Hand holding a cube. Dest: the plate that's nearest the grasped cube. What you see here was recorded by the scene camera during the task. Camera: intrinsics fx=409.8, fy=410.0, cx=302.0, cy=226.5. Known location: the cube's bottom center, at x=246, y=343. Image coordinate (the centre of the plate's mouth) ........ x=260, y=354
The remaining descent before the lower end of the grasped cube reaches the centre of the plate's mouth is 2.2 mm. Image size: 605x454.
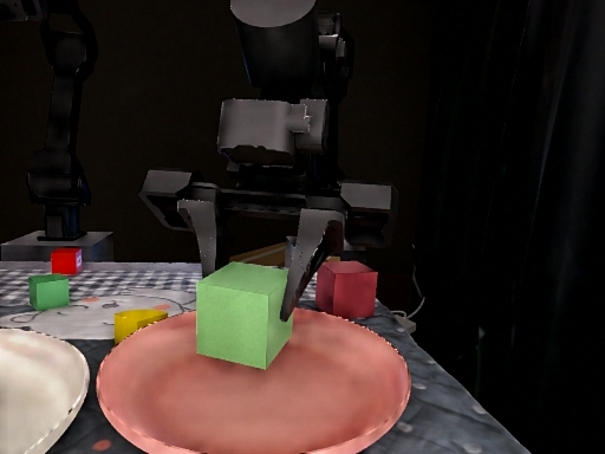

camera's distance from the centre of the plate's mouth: 29.1 cm
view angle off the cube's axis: 61.2°
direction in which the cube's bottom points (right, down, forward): [-0.05, 0.97, 0.22]
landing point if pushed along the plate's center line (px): x=246, y=346
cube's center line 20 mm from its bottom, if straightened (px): x=247, y=316
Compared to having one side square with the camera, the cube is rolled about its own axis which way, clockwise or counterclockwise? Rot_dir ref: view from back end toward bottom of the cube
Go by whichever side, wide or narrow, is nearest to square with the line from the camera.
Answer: clockwise
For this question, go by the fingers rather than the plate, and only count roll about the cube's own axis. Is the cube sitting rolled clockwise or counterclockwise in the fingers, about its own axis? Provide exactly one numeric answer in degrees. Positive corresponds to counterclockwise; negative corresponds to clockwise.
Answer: -8.8
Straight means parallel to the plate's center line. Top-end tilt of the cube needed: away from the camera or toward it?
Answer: The top end needs tilting 3.9° away from the camera.
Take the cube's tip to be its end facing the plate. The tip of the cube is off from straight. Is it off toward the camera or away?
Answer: away
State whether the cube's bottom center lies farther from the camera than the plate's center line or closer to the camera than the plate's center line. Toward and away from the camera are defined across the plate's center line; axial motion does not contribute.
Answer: farther
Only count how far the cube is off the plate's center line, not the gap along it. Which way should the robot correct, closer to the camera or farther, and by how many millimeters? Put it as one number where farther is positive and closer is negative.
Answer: -11.7 mm
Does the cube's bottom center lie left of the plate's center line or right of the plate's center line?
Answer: left
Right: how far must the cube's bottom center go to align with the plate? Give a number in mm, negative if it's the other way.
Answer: 9.3
